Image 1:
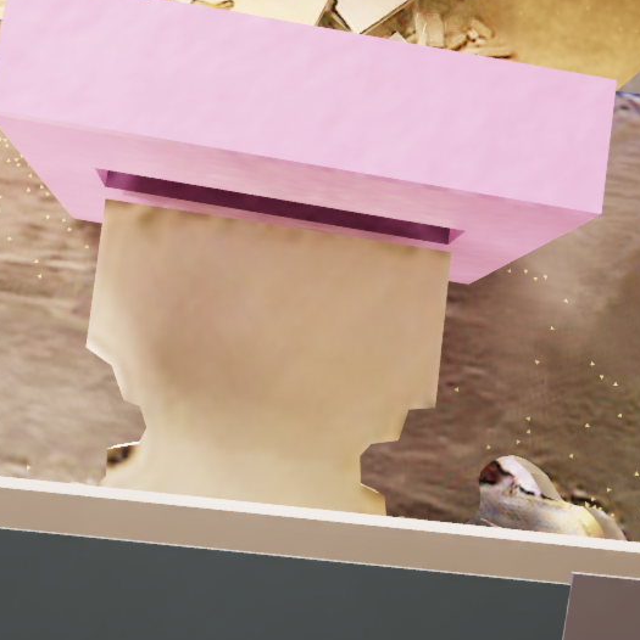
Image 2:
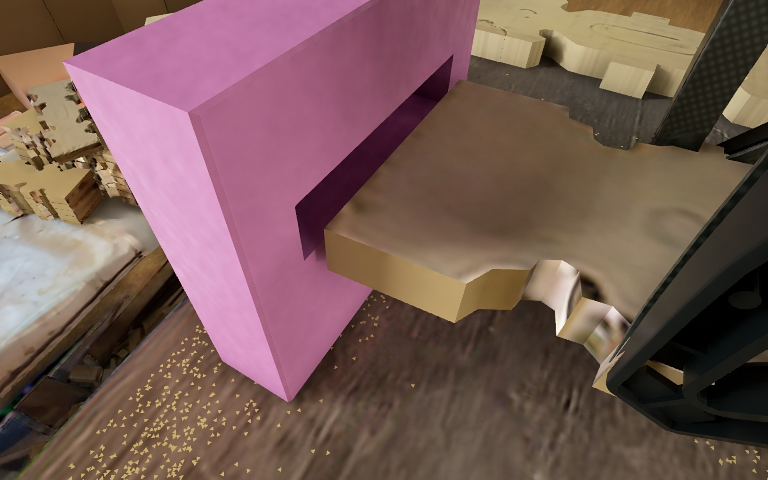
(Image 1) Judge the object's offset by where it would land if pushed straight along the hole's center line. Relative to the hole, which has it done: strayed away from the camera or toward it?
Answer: away
